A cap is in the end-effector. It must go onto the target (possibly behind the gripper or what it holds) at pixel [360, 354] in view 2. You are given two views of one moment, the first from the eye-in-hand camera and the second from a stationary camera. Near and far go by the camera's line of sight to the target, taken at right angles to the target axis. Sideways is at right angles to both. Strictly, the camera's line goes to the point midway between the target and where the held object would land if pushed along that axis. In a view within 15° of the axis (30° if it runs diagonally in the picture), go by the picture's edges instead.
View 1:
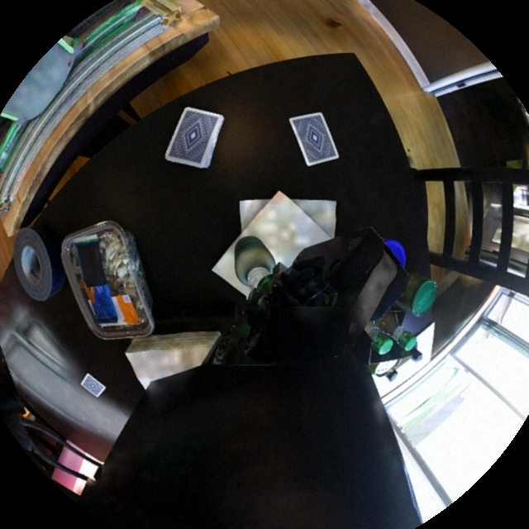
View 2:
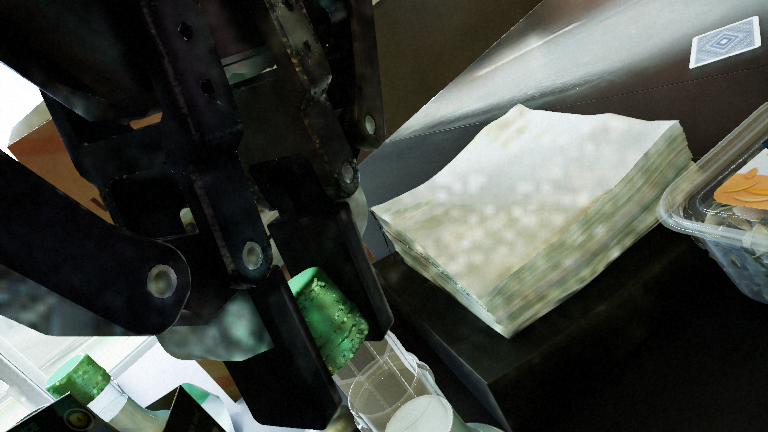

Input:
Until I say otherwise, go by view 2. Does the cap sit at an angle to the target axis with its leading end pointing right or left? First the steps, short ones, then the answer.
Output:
Leading end at [330, 356]
10 mm back along its center line: [304, 327]
If it were straight, that would be at [307, 328]
The difference has a component of 2.1 px left
At about 4.22 px/mm, that's 2.1 / 4.22 = 0.5 mm
Its rear end leans asin(0.5 / 10) = 3° that way, so its leading end points right
=> Right

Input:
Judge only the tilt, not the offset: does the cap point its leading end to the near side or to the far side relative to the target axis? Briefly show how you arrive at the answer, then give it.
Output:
If it were straight, the cap would be seen about 60° from end-on
It's seen about 73° from end-on
Its rear end leans 73 - 60 = 13° to the far side, so its leading end points to the near side
=> Near side

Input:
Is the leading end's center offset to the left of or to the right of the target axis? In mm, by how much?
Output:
Left, 6.5 mm

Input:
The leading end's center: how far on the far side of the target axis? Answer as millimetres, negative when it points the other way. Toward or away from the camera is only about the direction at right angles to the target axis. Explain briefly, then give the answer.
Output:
View 2: leading end at [330, 356], target at [360, 354]
View 1: leading end at [272, 286], target at [263, 290]
Let g be the gap along the axis, d the offset away from view 2's camera, and s the offset to the right in view 2
s ≈ -6.5 mm
In view 2 it looks 4.3 mm out along the axis: 0.85 g + 0.53 d + 0.01 s = 4.3
In view 1 it looks -0.8 mm out along the axis: 0.42 g + 0.9 d - 0.12 s = -0.8
Solving: g = 8.8 mm, d = -5.9 mm
=> -5.9
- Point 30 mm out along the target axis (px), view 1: [269, 307]
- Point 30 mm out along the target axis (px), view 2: [297, 271]
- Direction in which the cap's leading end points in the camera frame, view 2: [0.62, 0.77, 0.17]
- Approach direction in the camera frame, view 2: [0.51, 0.78, 0.37]
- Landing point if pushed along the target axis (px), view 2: [349, 380]
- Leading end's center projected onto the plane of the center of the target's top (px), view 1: [270, 282]
